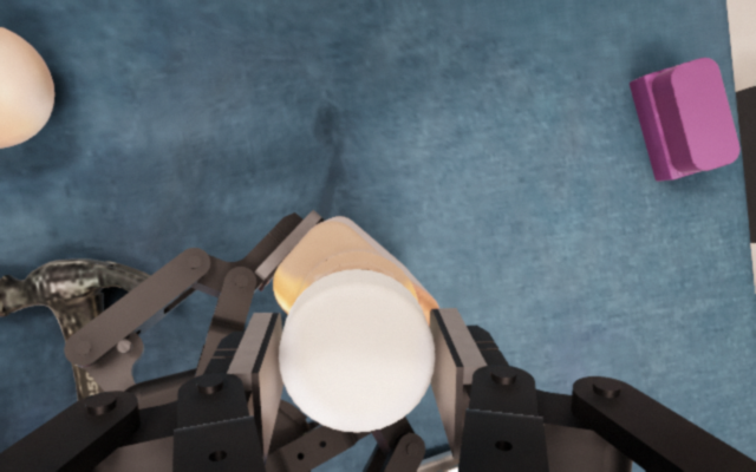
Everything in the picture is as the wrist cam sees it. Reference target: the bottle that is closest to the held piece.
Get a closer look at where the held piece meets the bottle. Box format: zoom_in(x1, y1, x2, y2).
zoom_in(220, 190, 490, 460)
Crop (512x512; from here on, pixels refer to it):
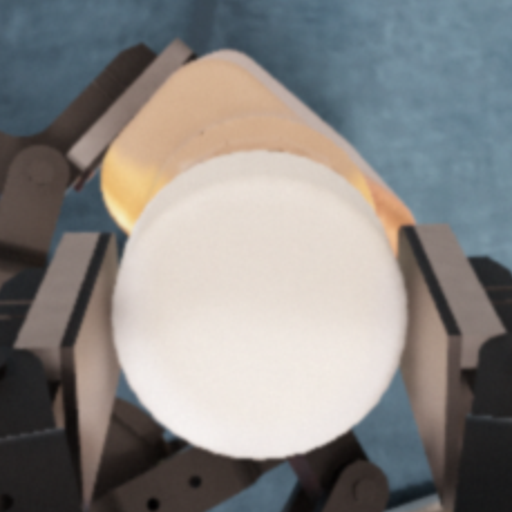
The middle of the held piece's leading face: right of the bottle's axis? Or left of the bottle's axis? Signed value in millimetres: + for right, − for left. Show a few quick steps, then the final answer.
Leading end at [259, 283], bottle at [262, 245]
Gap along the axis ≈ 19.7 mm
Pushed straight on, it lands at [258, 256]
Its miss has a component of 3.9 px left
Scale that way ≈ 6.01 px/mm
Offset = 3.9 / 6.01 = 0.6 mm
So: -0.6
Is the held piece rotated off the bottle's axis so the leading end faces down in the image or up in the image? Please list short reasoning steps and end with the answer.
Leading end at [259, 283]
10 mm back along its center line: [260, 309]
If it were straight, that would be at [260, 299]
The difference has a component of 10.6 px down in the image
At about 7.12 px/mm, that's 10.6 / 7.12 = 1.5 mm
Its rear end leans asin(1.5 / 10) = 9° that way, so its leading end points up in the image
So: up
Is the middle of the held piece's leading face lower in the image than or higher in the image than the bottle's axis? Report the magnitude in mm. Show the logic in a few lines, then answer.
Leading end at [259, 283], bottle at [262, 245]
Gap along the axis ≈ 19.7 mm
Pushed straight on, it lands at [258, 256]
Its miss has a component of 11.6 px down in the image
Scale that way ≈ 5.96 px/mm
Offset = 11.6 / 5.96 = 1.9 mm
So: lower, 1.9 mm
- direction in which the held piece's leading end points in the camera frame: [-0.05, -0.19, 0.98]
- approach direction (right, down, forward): [-0.05, -0.04, 1.00]
